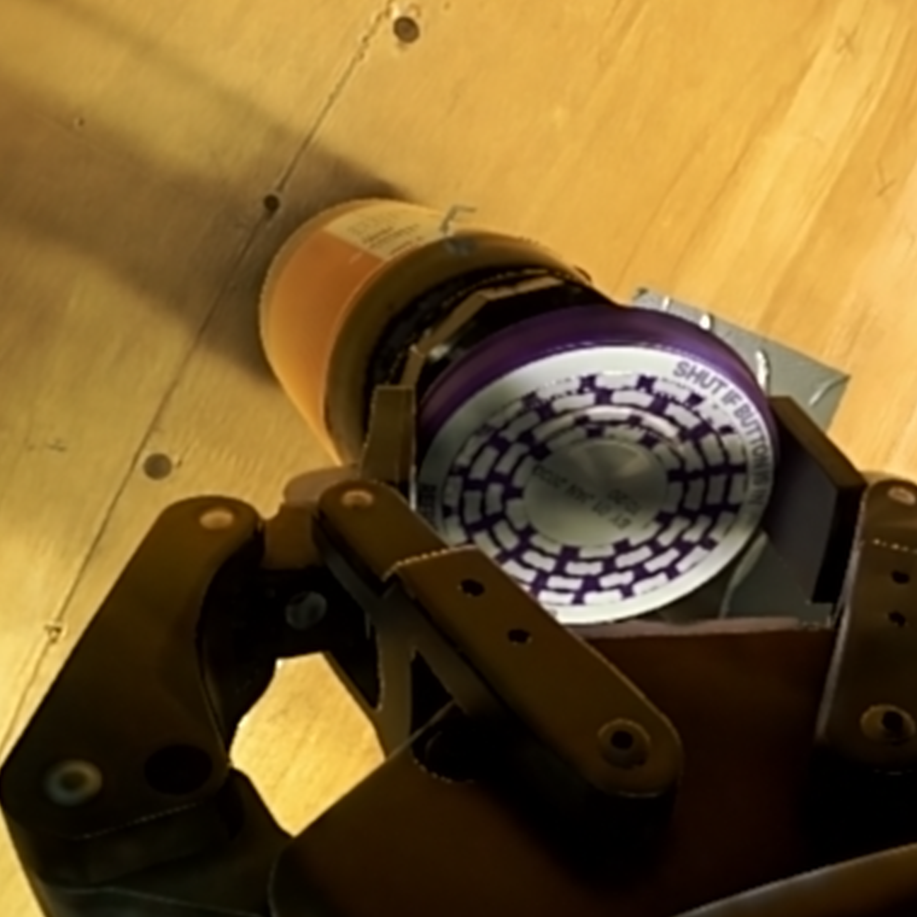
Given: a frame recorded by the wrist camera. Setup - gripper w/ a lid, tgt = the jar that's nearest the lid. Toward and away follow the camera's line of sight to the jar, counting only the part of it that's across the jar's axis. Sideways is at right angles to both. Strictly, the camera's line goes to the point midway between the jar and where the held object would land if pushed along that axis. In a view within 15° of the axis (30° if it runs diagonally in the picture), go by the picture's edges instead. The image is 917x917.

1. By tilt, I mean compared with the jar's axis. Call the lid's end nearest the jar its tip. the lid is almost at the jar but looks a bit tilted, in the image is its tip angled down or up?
its tip is angled up.
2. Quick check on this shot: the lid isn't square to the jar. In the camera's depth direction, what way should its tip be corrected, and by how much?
Toward the camera, 3.5°
